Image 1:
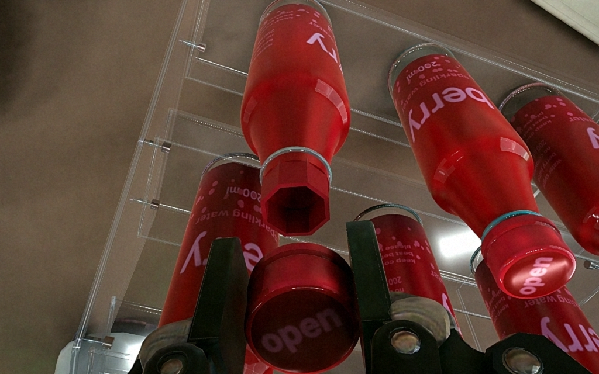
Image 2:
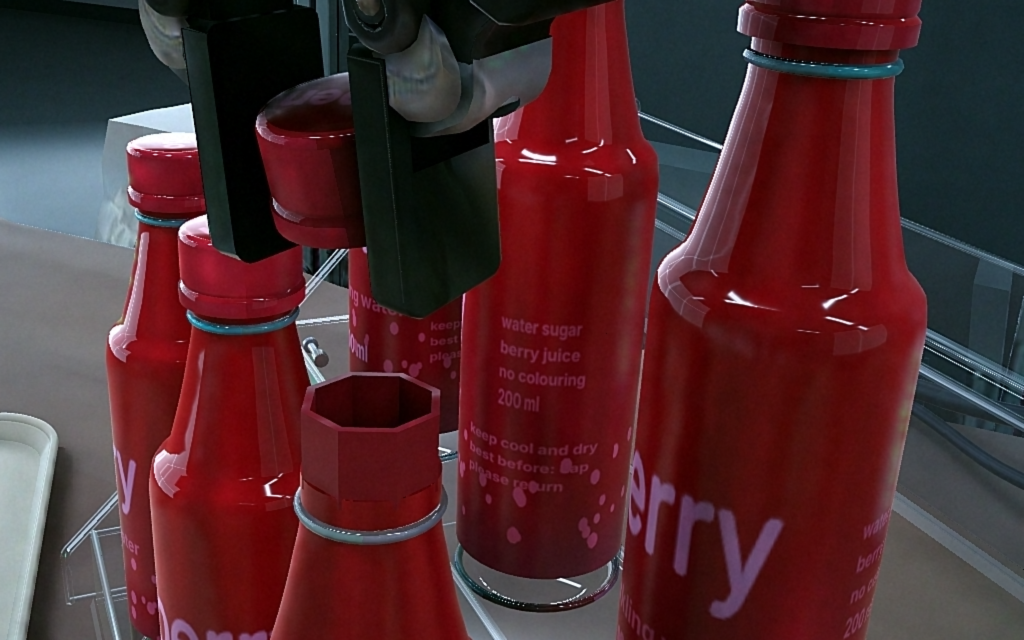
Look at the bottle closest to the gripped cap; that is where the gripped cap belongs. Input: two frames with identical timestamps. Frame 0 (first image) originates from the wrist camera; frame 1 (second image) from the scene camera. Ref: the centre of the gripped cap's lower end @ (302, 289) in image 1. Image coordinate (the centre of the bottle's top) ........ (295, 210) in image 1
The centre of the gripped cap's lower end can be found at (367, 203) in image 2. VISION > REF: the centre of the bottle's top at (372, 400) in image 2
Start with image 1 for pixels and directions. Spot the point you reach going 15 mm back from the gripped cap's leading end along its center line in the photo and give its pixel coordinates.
(302, 326)
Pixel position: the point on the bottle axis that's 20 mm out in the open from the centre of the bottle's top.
(295, 253)
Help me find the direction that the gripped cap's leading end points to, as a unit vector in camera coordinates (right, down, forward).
[0.00, -0.38, 0.93]
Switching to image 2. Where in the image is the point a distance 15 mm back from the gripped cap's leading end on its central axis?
(348, 113)
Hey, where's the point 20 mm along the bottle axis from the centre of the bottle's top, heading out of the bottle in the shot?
(372, 287)
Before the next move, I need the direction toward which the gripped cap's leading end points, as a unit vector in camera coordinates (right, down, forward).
[0.12, 0.84, 0.53]
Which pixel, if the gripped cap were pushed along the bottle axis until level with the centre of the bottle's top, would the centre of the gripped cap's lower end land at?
(367, 396)
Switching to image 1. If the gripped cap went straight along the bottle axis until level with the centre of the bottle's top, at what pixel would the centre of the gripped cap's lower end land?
(300, 211)
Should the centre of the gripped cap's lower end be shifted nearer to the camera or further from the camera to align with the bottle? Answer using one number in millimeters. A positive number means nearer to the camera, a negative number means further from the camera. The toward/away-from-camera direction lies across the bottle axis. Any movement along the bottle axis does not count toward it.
0
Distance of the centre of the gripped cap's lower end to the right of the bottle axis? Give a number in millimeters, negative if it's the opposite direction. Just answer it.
2
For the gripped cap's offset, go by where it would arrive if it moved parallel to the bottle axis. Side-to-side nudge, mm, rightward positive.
-2 mm
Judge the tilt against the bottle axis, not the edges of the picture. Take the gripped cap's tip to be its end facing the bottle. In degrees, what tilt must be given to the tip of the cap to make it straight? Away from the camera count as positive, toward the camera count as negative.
-14°
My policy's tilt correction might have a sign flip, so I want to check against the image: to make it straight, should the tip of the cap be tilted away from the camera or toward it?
The tip should be tilted toward the camera.
